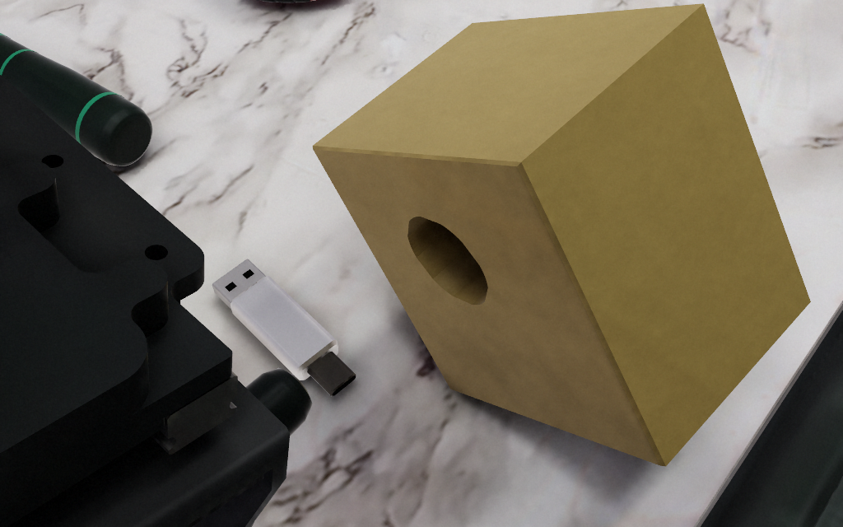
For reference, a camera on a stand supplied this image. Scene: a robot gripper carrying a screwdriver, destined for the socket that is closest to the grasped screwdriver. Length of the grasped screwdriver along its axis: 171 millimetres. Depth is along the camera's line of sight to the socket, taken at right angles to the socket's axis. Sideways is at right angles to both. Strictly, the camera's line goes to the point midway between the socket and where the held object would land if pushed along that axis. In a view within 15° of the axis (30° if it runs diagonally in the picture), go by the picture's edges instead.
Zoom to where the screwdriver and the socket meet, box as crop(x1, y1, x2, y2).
crop(190, 110, 550, 470)
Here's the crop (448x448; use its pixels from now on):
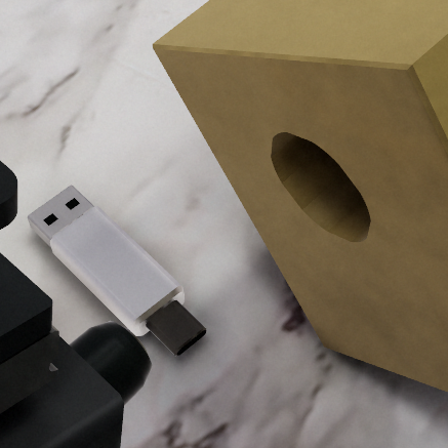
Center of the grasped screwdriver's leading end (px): (134, 340)
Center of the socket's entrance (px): (319, 188)
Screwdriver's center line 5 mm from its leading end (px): (110, 362)
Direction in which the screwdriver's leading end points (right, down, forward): [0.69, -0.62, 0.39]
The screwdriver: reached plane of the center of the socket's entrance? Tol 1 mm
No
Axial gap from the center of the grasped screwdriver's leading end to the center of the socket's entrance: 4.12 cm
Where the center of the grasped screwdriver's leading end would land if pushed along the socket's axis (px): (320, 177)
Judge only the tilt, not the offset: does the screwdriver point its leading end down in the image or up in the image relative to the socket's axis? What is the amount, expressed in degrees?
Up, 1 degree
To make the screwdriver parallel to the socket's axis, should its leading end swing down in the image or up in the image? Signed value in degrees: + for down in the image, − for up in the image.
1
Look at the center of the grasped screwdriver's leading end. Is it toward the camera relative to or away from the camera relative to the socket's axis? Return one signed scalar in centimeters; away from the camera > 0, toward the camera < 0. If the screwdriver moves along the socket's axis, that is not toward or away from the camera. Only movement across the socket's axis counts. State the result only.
-0.31
